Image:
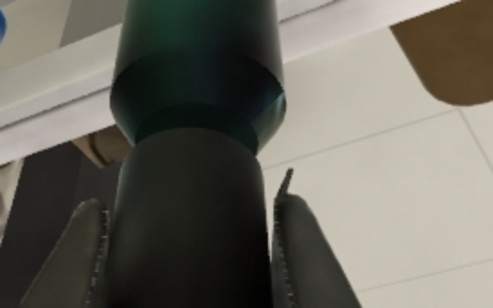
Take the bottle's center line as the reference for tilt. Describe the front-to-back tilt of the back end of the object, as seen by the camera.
Leaning toward the camera
